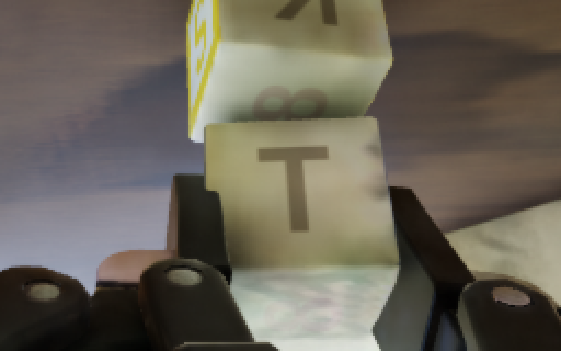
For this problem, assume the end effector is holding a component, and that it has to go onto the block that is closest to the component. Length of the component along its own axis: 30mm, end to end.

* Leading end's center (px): (286, 170)
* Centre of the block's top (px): (285, 105)
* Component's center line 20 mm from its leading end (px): (294, 262)
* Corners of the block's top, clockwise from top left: (219, 40), (397, 59), (342, 161), (187, 145)
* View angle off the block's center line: 52 deg
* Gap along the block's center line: 2.7 mm
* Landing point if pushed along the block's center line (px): (285, 158)
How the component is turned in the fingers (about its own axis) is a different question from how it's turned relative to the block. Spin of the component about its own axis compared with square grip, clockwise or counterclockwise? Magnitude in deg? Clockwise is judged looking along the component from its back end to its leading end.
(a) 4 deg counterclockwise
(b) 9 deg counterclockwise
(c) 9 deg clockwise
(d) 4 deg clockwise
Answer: b
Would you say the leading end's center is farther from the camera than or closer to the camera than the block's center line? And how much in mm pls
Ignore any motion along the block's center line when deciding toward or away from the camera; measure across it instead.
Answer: 16.2 mm farther
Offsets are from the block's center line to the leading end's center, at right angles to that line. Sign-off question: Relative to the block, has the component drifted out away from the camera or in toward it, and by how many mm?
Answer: Out away from the camera, 16.2 mm
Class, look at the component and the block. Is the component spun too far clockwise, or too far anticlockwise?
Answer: anticlockwise
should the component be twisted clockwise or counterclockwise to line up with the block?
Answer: clockwise
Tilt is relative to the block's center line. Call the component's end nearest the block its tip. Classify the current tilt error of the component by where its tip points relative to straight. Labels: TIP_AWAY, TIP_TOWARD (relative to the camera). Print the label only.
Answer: TIP_AWAY
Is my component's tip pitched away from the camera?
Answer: Yes.
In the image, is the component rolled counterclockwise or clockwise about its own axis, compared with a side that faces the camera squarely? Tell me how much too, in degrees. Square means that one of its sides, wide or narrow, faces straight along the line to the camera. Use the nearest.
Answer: 5 deg clockwise
